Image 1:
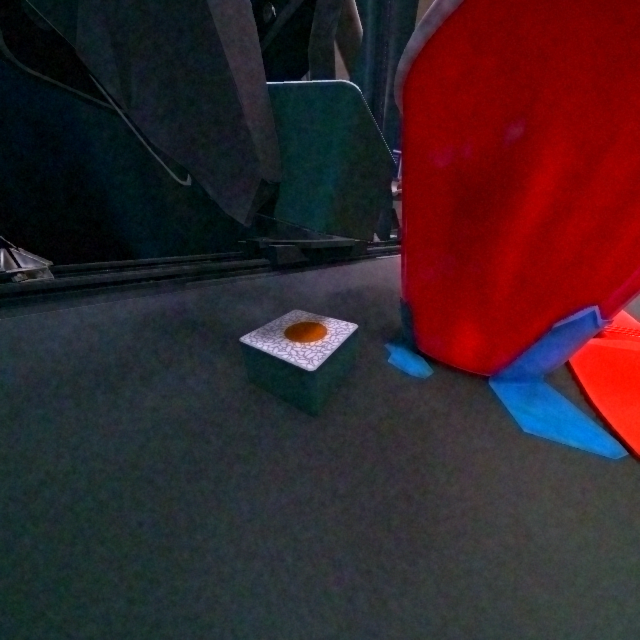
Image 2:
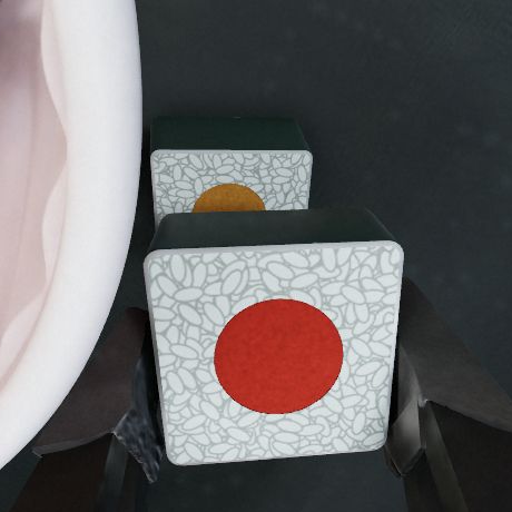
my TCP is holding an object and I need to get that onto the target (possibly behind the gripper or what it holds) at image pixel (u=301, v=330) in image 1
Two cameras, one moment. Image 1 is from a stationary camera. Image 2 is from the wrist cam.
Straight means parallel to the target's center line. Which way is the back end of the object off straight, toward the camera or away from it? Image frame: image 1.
Toward the camera, by 5°.

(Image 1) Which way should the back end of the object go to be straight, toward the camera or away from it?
Away from the camera, by 5°.

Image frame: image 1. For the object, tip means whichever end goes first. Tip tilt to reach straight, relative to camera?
5° toward the camera.

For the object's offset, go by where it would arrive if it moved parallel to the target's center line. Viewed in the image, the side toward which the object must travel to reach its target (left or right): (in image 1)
Left

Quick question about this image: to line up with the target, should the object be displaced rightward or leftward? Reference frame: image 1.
It should be displaced leftward.

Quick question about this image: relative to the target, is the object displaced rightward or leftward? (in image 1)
It's displaced rightward.

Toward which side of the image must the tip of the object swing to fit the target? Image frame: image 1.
Right

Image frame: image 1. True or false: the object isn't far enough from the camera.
True

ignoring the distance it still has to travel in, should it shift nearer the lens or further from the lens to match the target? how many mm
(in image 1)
further from the lens, 5.7 mm
